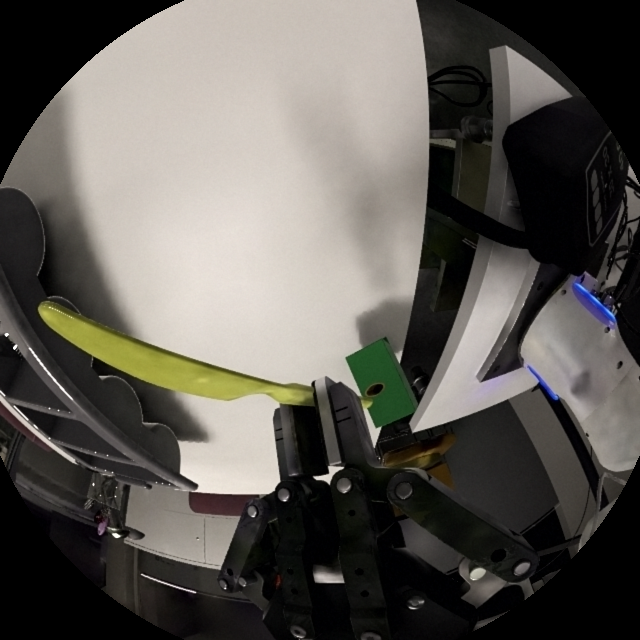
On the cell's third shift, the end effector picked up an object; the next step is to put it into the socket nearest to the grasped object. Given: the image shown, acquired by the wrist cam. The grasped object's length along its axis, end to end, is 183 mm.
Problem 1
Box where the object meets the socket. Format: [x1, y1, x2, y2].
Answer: [330, 350, 430, 450]
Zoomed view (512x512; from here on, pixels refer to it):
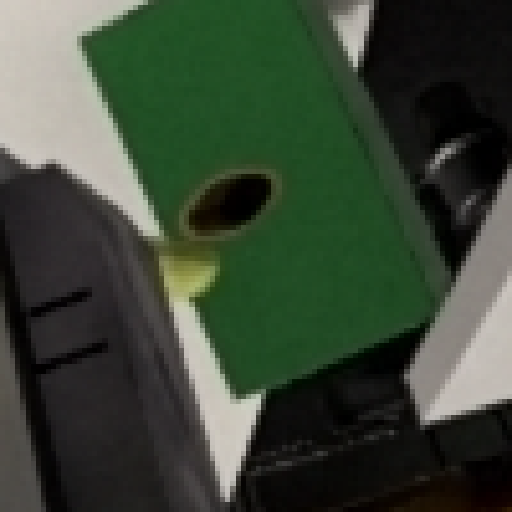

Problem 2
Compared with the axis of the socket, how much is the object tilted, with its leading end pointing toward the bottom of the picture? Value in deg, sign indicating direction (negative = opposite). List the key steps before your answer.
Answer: Leading end at (188, 276)
10 mm back along its center line: (167, 273)
If it were straight, that would be at (171, 284)
The difference has a component of 10.4 px toward the top of the picture
At about 7.0 px/mm, that's 10.4 / 7.0 = 1.5 mm
Its rear end leans asin(1.5 / 10) = 9° that way, so its leading end points toward the bottom of the picture
So: 9

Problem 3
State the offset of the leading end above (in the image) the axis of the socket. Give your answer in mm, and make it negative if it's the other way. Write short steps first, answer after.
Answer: Leading end at (188, 276), socket at (229, 204)
Gap along the axis ≈ 29.5 mm
Pushed straight in, it lands at (230, 255)
Its miss has a component of 51.6 px toward the bottom of the picture
Scale that way ≈ 5.8 px/mm
Offset = 51.6 / 5.8 = 8.9 mm
So: -8.9
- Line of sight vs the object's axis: 17°
